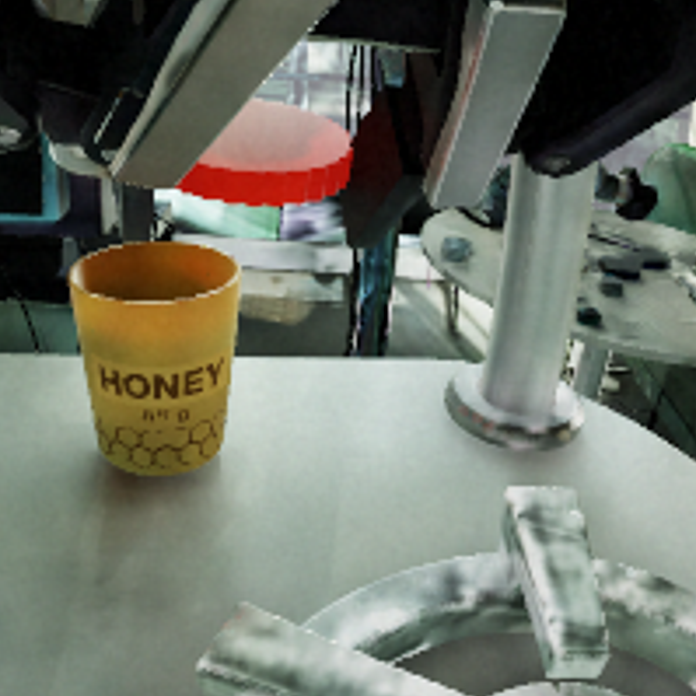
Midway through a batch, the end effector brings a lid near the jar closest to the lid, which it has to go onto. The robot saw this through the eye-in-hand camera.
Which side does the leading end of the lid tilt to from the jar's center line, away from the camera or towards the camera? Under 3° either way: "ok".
Away
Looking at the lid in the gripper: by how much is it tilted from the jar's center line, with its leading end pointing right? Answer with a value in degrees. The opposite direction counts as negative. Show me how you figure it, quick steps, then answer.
Leading end at [244, 160]
10 mm back along its center line: [247, 120]
If it were straight, that would be at [244, 118]
The difference has a component of 2.7 px right
At about 4.34 px/mm, that's 2.7 / 4.34 = 0.6 mm
Its back end leans asin(0.6 / 10) = 3° that way, so its leading end points left
=> -3
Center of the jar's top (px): [154, 268]
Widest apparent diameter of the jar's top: 176 px
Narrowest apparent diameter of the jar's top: 63 px
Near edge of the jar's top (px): [149, 303]
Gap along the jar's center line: 30.0 mm
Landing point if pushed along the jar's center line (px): [243, 279]
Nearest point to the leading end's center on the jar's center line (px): [150, 154]
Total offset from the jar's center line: 23.9 mm
